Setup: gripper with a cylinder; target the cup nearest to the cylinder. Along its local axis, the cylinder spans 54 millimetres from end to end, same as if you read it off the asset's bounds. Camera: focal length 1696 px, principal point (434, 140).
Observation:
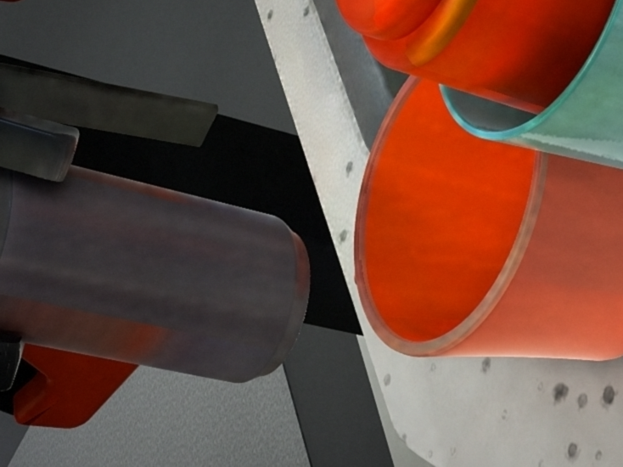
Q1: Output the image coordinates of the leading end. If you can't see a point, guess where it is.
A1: (273, 303)

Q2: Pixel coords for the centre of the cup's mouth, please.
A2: (440, 188)

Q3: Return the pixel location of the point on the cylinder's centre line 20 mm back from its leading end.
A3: (160, 278)

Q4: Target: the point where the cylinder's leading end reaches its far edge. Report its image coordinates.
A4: (242, 291)

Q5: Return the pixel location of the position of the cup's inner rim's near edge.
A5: (525, 204)

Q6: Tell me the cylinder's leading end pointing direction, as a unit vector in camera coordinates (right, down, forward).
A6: [0.83, 0.24, 0.50]

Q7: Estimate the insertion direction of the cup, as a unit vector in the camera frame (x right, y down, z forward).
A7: [0.83, 0.25, 0.50]

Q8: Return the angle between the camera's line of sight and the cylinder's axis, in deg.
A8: 63.6

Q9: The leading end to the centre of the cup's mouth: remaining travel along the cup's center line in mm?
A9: 28.5 mm

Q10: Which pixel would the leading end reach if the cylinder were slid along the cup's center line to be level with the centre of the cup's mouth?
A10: (420, 337)

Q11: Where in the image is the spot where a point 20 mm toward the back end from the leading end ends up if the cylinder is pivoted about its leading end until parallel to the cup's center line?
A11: (160, 277)

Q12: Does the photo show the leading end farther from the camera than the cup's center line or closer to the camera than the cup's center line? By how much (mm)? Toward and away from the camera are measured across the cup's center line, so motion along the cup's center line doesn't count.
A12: 5.8 mm closer
